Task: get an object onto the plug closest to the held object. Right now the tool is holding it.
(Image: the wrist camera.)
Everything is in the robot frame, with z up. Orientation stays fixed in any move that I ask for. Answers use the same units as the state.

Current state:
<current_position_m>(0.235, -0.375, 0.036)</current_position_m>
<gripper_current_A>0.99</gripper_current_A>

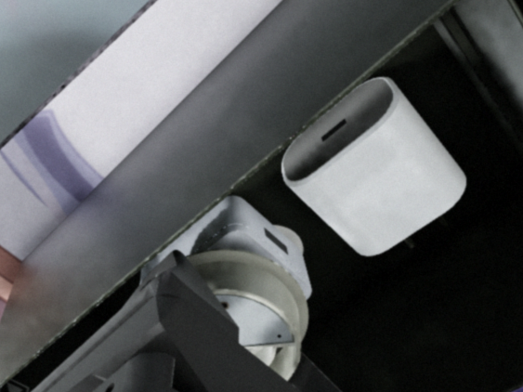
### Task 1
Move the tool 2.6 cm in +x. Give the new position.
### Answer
(0.261, -0.375, 0.036)
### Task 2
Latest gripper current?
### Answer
0.99 A
